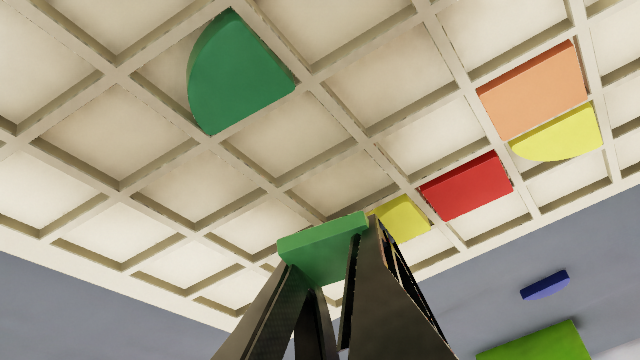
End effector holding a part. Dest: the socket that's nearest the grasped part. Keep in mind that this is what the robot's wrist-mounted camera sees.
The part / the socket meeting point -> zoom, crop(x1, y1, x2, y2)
crop(150, 60, 440, 350)
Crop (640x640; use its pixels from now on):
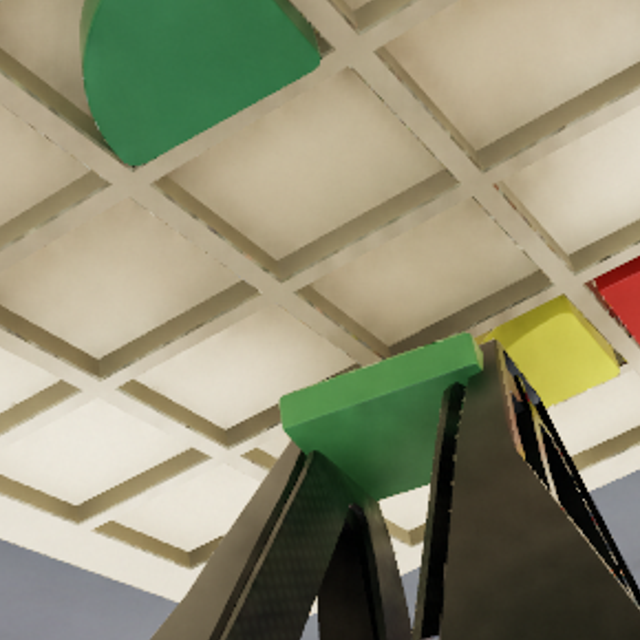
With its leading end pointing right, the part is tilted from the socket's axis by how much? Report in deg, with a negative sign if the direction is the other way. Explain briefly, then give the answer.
Leading end at [405, 408]
10 mm back along its center line: [419, 477]
If it were straight, that would be at [423, 477]
The difference has a component of 3.9 px left
At about 8.1 px/mm, that's 3.9 / 8.1 = 0.5 mm
Its tail end leans asin(0.5 / 10) = 3° that way, so its leading end points right
Answer: 3
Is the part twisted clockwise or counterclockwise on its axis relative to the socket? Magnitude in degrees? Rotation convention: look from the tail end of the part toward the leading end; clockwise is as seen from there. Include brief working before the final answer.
Across its leading end, its midline runs from [315, 439] to [497, 377]
Matched to the socket, that would run from [322, 445] to [491, 369]
So it's rolled about 10° clockwise
Answer: Clockwise, 10 deg
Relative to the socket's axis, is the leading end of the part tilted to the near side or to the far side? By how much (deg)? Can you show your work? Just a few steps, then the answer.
Leading end at [405, 408]
10 mm back along its center line: [419, 477]
If it were straight, that would be at [423, 477]
The difference has a component of 1.3 px to the near side
At about 3.54 px/mm, that's 1.3 / 3.54 = 0.4 mm
Its tail end leans asin(0.4 / 10) = 2° that way, so its leading end points to the far side
Answer: Far side, 2 deg
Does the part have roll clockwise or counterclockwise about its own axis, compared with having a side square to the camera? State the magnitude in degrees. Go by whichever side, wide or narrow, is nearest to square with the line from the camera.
Counterclockwise, 13 deg
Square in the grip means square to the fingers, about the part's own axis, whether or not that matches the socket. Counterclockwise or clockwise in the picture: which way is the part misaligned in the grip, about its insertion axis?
clockwise
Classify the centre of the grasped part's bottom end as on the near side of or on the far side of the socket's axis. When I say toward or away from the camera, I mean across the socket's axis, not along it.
Far side
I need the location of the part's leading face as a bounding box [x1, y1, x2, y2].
[275, 328, 523, 477]
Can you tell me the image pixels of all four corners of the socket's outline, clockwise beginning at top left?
[294, 292], [471, 196], [554, 285], [393, 366]
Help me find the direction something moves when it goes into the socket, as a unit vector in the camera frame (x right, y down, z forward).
[-0.22, -0.79, 0.58]
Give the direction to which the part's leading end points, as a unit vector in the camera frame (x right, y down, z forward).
[-0.16, -0.78, 0.61]
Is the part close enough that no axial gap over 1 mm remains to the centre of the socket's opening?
No
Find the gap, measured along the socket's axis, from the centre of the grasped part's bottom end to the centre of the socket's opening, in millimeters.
15.7 mm
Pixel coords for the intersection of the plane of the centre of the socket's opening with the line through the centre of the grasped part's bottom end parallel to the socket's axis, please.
[378, 309]
